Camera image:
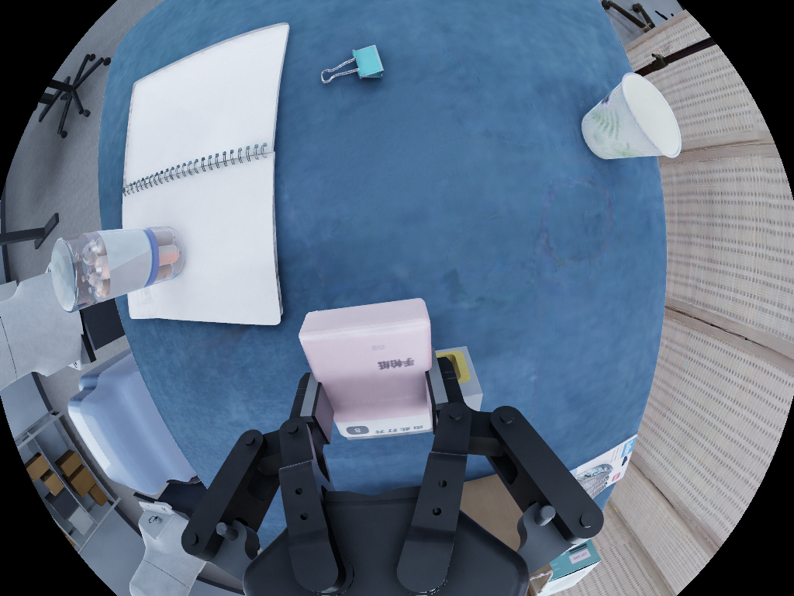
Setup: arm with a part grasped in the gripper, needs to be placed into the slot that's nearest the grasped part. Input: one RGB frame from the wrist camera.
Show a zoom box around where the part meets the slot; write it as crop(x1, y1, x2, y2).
crop(230, 280, 490, 540)
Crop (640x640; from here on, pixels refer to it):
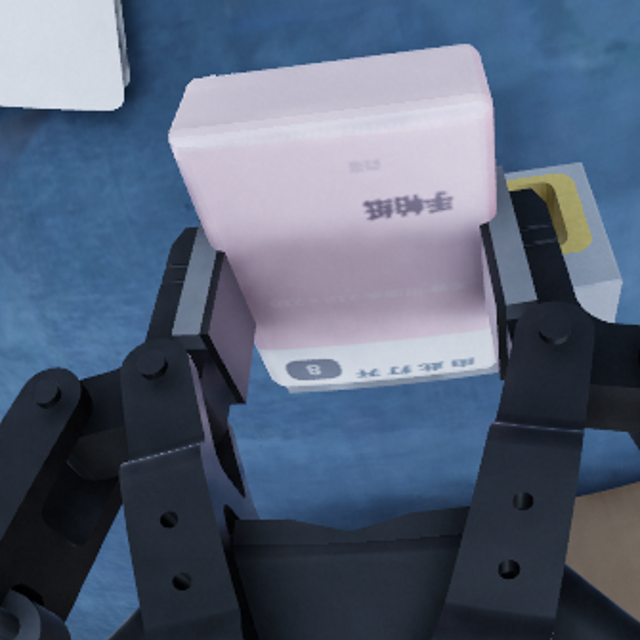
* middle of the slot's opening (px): [461, 225]
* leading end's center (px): [385, 347]
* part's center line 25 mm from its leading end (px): [368, 280]
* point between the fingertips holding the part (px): [359, 232]
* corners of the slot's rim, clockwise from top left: [360, 206], [551, 180], [571, 244], [361, 273]
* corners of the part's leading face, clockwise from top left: [284, 322], [487, 301], [498, 369], [278, 390]
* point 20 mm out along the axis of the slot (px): [456, 175]
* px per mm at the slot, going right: 3.7
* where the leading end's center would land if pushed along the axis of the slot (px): [386, 349]
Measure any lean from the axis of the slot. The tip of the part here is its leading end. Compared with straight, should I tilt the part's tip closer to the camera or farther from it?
Farther from the camera.
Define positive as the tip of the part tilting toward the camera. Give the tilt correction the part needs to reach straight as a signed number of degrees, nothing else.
-5.1
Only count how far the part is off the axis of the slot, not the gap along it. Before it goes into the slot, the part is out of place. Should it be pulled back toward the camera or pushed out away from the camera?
Pushed out
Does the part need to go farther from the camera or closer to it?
Farther from the camera, by 34.9 mm.
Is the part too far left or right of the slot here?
left
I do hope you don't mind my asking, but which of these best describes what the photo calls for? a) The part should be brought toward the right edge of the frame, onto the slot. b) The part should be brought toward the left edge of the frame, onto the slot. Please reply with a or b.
a
